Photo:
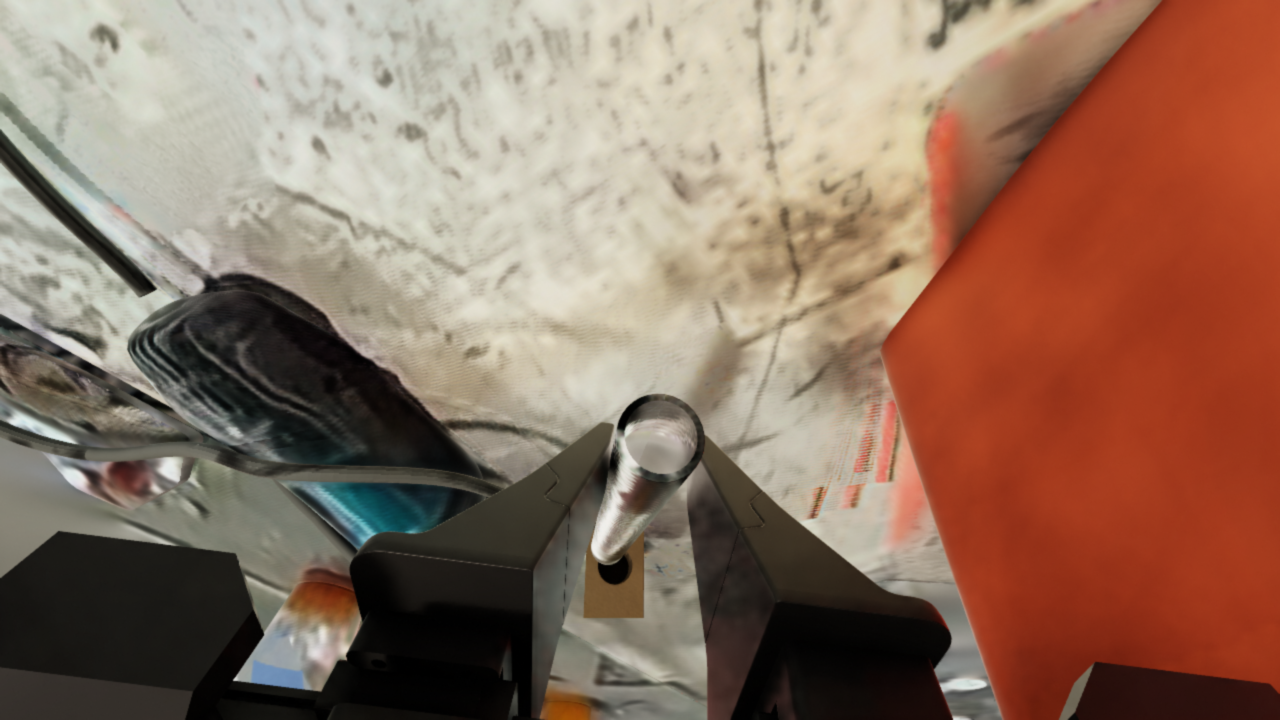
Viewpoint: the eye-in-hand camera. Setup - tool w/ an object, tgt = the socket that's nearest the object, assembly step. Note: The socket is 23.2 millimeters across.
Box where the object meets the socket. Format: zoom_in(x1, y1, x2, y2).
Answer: zoom_in(540, 490, 660, 610)
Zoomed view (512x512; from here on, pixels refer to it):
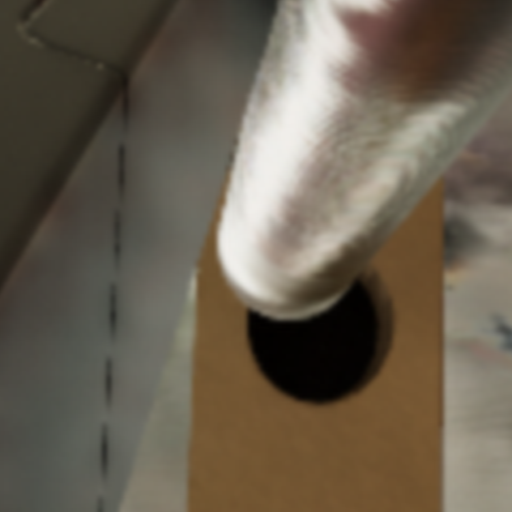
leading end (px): [290, 242]
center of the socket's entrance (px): [321, 323]
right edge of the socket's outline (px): [396, 323]
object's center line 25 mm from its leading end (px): [299, 223]
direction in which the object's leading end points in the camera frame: [-0.10, 0.41, 0.90]
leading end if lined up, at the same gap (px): [325, 319]
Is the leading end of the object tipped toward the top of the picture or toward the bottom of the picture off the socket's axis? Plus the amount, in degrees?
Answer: down, 2°
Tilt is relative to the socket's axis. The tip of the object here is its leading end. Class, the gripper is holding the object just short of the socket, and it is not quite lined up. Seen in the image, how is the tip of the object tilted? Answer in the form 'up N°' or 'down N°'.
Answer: down 2°
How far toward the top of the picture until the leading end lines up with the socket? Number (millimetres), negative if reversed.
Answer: -10.8
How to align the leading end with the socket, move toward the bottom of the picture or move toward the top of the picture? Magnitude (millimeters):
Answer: down, 10.8 mm
